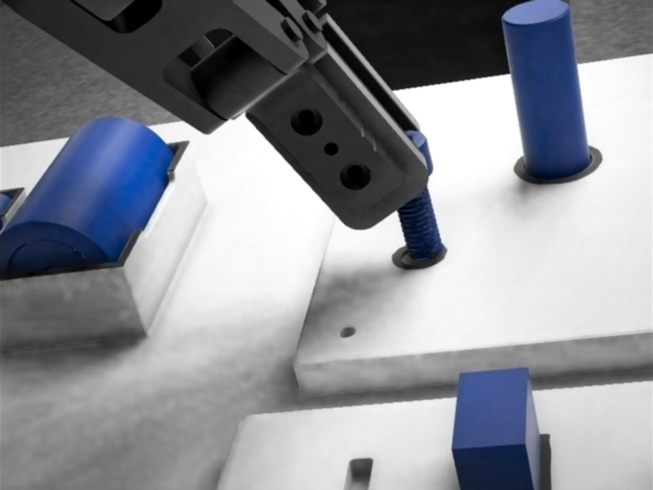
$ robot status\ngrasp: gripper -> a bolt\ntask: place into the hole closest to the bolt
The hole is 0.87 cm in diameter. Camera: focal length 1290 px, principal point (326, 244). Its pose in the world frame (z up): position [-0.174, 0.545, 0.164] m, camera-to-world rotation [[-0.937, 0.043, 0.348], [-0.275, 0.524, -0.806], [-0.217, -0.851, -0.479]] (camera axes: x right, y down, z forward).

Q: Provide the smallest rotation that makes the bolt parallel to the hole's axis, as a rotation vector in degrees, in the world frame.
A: [0, -2, 0]

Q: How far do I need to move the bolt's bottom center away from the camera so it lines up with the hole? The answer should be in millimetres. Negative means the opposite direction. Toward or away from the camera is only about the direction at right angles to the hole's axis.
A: 0.3

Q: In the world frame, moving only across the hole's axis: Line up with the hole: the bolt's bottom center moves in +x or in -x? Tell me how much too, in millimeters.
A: +x, 1.6 mm

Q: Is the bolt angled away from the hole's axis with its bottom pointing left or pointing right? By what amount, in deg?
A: right, 2.3 deg

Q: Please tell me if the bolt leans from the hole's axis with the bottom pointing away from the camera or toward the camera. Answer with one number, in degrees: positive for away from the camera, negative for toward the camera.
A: -0.7

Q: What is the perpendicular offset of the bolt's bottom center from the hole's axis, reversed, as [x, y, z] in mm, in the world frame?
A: [1.6, 0.2, 0.0]
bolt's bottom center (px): (426, 252)
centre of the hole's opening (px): (419, 254)
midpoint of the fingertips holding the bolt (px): (372, 160)
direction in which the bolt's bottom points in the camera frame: [0.26, 0.85, 0.46]
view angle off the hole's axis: 60.0 deg

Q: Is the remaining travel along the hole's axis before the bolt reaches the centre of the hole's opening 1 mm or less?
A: yes
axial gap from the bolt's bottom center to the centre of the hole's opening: 0.5 mm
